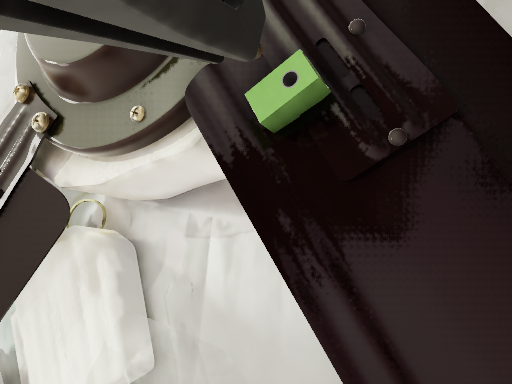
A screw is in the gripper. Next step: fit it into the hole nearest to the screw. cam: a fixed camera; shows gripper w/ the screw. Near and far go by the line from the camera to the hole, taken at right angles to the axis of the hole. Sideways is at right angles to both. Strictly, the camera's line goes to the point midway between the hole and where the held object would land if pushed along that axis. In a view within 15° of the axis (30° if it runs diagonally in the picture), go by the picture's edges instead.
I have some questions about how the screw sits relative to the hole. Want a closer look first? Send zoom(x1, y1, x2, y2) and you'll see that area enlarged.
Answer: zoom(210, 20, 310, 120)
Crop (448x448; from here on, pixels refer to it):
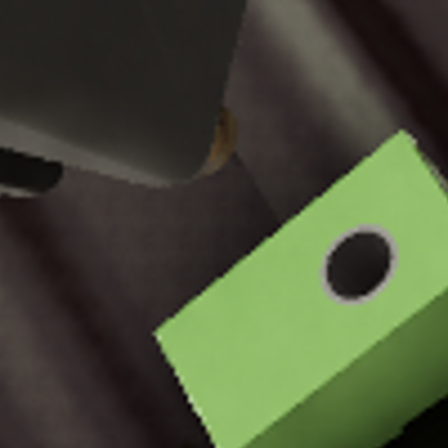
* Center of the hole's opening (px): (358, 264)
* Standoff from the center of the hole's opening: 23.0 mm
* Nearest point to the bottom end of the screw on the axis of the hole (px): (216, 120)
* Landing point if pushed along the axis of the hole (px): (353, 285)
